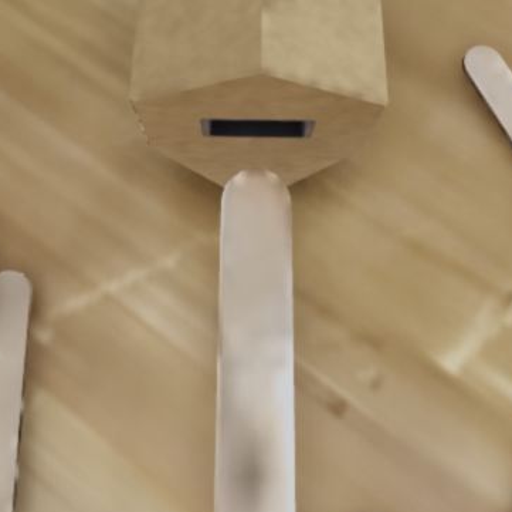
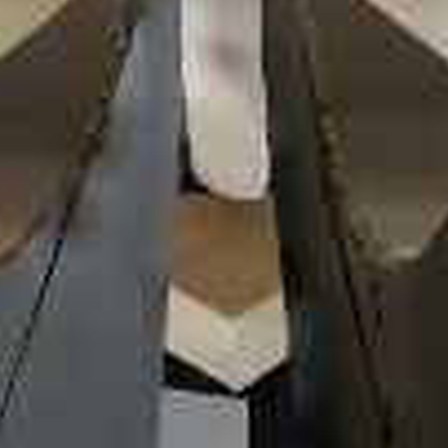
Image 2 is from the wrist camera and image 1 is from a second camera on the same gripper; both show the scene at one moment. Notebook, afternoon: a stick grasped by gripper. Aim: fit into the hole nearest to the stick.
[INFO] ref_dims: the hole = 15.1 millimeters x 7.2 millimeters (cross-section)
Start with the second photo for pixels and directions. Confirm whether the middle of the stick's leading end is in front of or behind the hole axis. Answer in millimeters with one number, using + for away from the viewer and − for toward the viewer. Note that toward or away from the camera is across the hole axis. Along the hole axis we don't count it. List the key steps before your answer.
The second photo: leading end at [231, 190], hole at [230, 164]
The first photo: leading end at [257, 169], hole at [257, 128]
Let g be the gap along the axis, d the offset away from the second photo's camera, and s the offset to the right in the second photo
s ≈ -0.1 mm
In the second photo it looks -3.3 mm out along the axis: 0.38 g + 0.93 d = -3.3
In the first photo it looks 5.7 mm out along the axis: 0.94 g + 0.34 d + 0.01 s = 5.7
Solving: g = 8.6 mm, d = -7.1 mm
Final answer: -7.1
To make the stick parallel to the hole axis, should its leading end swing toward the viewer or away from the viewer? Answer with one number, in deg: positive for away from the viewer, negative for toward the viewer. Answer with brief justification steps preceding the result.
If it were straight, the stick would be seen about 21° from end-on
It's seen about 24° from end-on
Its back end leans 24 - 21 = 3° away from the viewer, so its leading end points toward the viewer
Final answer: +3
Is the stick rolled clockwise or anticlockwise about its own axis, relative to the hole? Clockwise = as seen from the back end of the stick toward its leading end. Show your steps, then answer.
Across its leading end, its midline runs from [206, 182] to [256, 198]
Matched to the hole, that would run from [204, 191] to [257, 189]
So it's rolled about 20° clockwise
Final answer: clockwise
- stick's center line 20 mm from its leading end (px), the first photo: [256, 320]
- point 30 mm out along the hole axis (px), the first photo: [255, 335]
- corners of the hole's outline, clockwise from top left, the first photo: [207, 119], [308, 121], [303, 137], [209, 135]
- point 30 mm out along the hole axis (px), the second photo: [224, 67]
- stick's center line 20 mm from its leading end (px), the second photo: [226, 119]
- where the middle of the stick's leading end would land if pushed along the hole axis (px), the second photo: [232, 214]
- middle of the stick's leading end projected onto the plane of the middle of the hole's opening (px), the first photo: [257, 112]
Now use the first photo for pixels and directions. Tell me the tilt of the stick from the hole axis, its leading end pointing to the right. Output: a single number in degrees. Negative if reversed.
0
